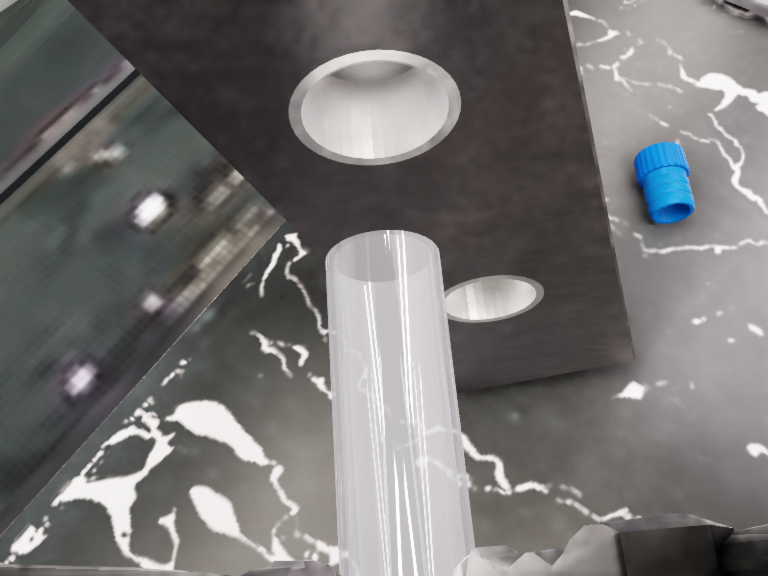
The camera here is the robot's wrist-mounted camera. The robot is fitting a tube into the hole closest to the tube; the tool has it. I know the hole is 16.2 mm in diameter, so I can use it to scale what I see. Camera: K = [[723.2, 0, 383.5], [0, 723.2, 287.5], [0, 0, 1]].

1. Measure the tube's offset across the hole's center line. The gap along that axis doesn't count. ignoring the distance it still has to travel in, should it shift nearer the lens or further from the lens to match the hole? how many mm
nearer the lens, 5.2 mm
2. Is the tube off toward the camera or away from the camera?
away from the camera
